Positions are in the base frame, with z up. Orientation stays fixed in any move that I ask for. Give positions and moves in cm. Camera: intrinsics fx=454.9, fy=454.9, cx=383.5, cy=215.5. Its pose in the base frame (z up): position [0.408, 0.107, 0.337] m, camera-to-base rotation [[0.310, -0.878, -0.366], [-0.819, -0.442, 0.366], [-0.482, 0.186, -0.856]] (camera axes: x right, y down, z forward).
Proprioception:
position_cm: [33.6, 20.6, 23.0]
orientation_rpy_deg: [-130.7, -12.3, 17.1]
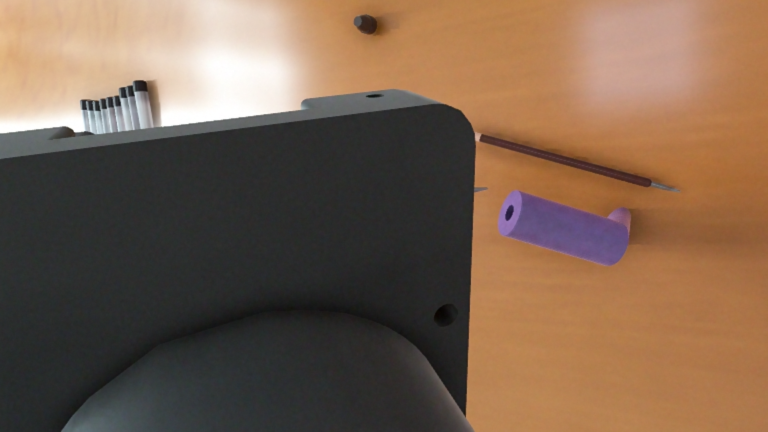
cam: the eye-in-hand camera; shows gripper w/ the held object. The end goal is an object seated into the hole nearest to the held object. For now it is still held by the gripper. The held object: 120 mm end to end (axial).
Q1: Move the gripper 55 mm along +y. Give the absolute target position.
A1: [33.6, 26.1, 23.0]
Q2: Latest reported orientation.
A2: [-130.7, -12.3, 17.1]
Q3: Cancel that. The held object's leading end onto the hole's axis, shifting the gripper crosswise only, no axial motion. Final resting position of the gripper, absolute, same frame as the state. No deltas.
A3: [33.2, 20.1, 23.8]
